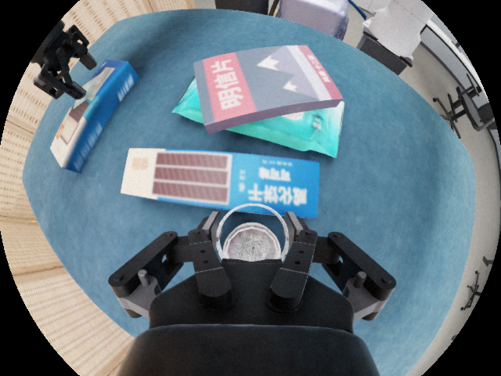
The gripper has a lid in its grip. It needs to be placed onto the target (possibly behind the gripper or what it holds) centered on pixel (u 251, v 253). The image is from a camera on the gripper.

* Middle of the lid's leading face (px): (252, 238)
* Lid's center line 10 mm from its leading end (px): (252, 240)
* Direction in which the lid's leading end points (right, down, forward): [0.01, 0.19, 0.98]
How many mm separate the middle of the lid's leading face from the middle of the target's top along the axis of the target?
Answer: Hard to tell when looking along the axis: probably 0 to 17 mm. A side view would help.
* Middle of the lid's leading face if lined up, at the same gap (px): (251, 256)
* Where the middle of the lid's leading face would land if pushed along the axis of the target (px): (252, 236)
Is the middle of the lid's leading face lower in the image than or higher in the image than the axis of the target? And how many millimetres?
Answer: 16.2 mm higher
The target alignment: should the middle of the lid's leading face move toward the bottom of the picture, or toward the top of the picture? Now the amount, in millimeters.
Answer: 16.2 mm down
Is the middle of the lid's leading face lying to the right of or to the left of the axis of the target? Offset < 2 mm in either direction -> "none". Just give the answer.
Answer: none
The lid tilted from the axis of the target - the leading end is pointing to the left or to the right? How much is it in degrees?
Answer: 0°
